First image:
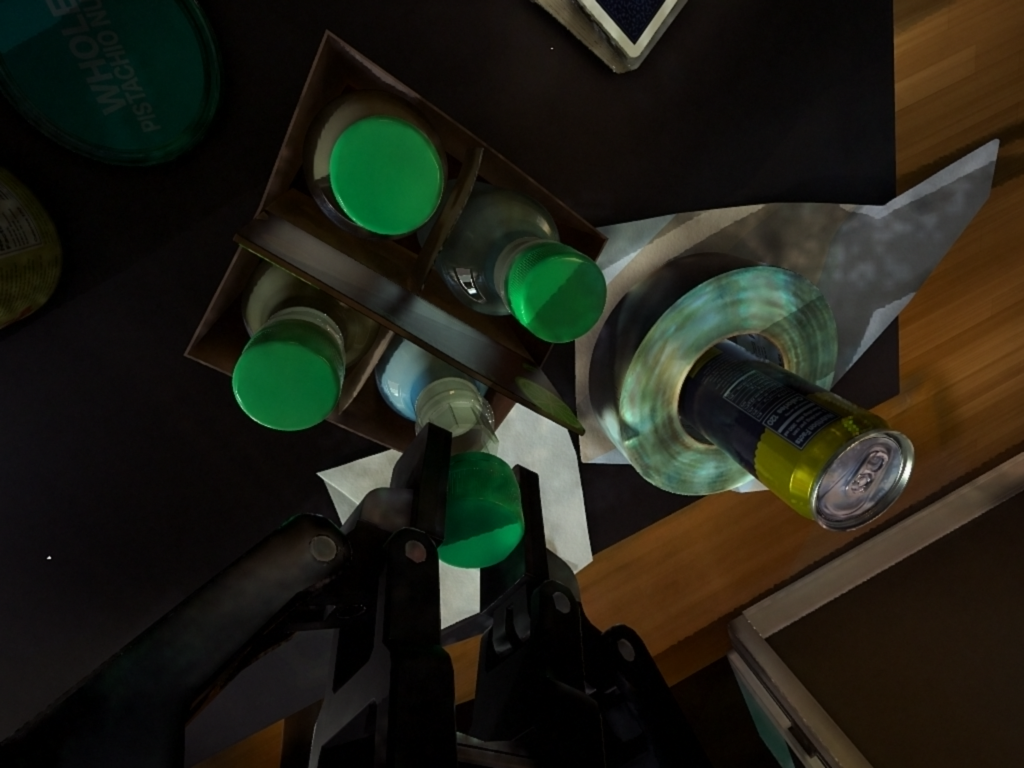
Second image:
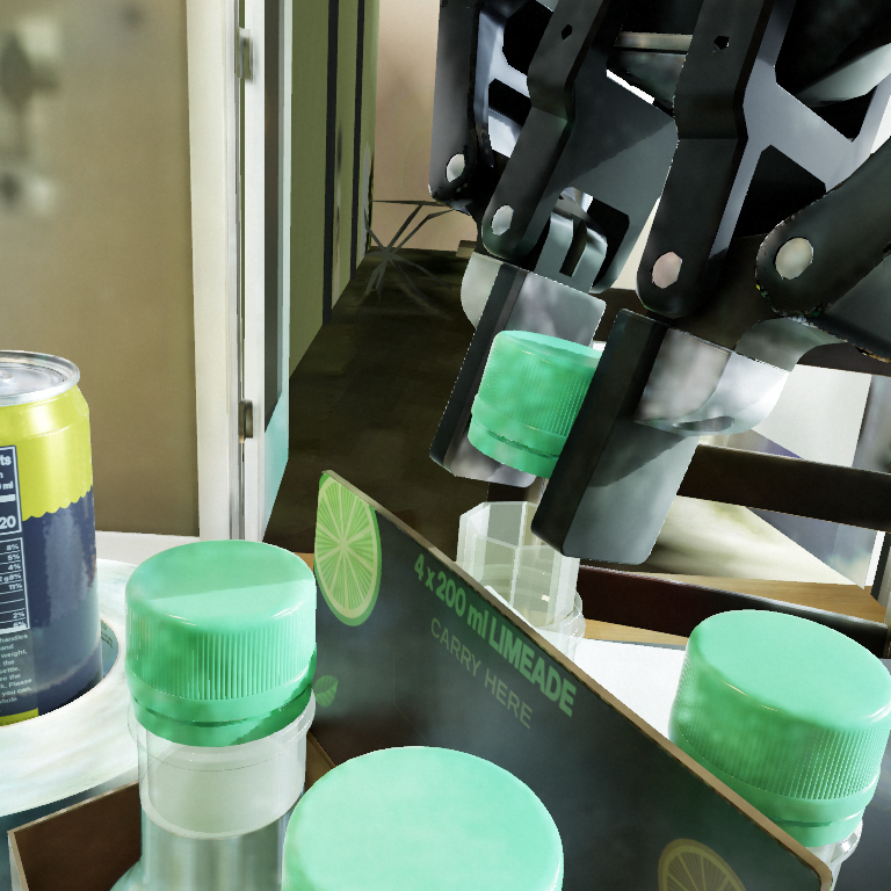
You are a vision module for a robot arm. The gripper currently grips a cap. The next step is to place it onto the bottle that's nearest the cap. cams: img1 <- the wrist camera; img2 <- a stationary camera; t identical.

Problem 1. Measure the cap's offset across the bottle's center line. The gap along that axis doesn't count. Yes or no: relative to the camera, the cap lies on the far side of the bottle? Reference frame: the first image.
Yes
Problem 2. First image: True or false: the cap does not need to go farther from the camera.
True
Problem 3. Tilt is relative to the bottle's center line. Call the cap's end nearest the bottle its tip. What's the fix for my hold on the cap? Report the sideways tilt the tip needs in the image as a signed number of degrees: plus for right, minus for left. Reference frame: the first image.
-10°
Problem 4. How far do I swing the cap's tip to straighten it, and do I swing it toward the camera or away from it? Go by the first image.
4°, away from the camera
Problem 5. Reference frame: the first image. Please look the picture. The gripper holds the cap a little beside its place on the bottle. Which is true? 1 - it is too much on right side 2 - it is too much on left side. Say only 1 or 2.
2
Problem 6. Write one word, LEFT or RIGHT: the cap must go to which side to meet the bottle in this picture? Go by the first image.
RIGHT
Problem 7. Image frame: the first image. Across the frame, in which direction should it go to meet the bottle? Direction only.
right
